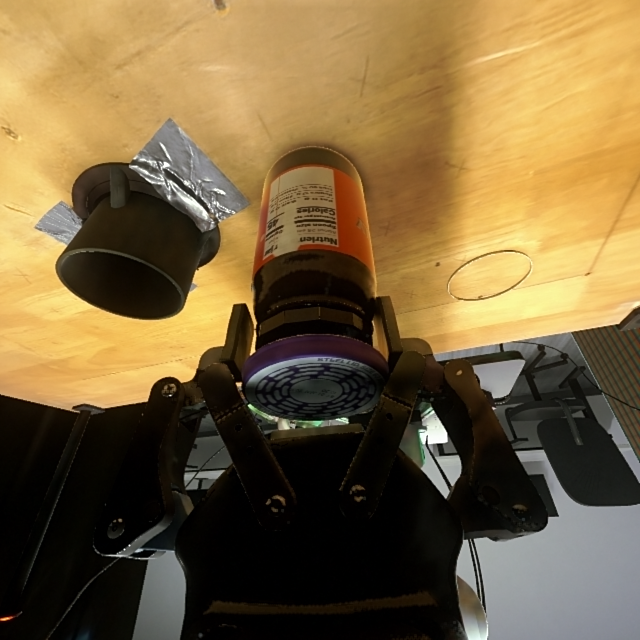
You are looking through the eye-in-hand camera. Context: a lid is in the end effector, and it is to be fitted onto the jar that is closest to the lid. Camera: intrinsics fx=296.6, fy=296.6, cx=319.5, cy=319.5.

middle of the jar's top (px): x=314, y=351
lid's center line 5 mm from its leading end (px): x=315, y=386
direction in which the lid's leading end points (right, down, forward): [-0.04, -0.77, 0.64]
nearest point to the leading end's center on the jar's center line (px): x=315, y=381
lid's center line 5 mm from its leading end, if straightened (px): x=315, y=387

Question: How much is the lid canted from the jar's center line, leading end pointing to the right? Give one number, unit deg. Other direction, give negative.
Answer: -1

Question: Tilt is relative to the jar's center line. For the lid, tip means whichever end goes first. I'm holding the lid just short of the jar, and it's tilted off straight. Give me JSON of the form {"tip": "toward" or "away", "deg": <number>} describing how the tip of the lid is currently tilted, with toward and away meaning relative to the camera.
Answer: {"tip": "away", "deg": 8}

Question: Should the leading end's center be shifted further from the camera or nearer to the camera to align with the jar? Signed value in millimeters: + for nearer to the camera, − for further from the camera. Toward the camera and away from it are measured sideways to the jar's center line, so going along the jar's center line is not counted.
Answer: -5.9
